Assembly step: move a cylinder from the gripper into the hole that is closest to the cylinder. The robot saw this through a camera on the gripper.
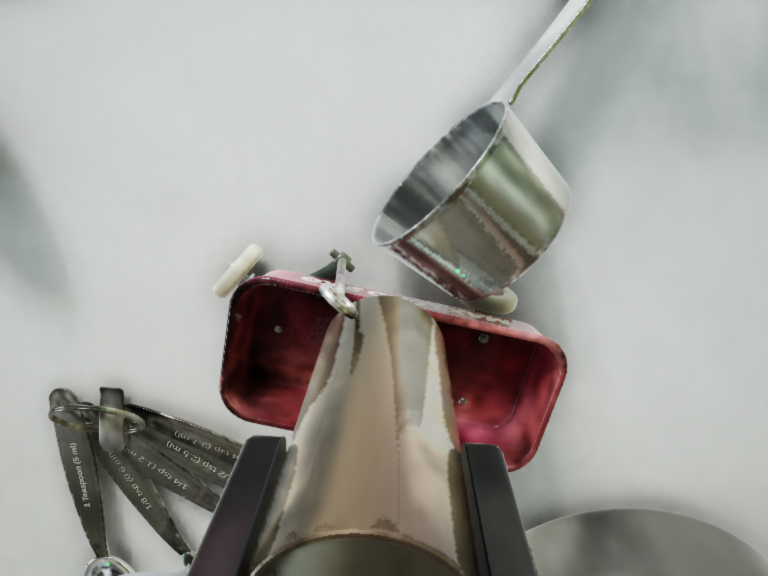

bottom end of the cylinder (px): x=384, y=351
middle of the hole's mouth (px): x=389, y=382
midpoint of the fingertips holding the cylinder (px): x=372, y=482
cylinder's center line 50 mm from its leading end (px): x=373, y=473
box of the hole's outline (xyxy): [221, 277, 570, 474]
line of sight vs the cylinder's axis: 27°
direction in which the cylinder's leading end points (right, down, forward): [0.04, -0.34, 0.94]
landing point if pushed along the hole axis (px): x=385, y=338
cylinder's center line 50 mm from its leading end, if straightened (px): x=373, y=477

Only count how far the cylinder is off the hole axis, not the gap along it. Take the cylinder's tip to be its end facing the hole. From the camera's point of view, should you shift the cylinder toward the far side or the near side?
The far side

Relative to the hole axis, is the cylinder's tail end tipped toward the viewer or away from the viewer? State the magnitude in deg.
toward, 1°

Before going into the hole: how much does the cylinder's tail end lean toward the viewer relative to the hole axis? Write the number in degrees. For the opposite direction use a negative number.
+1

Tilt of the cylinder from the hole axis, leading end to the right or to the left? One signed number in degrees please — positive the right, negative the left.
0
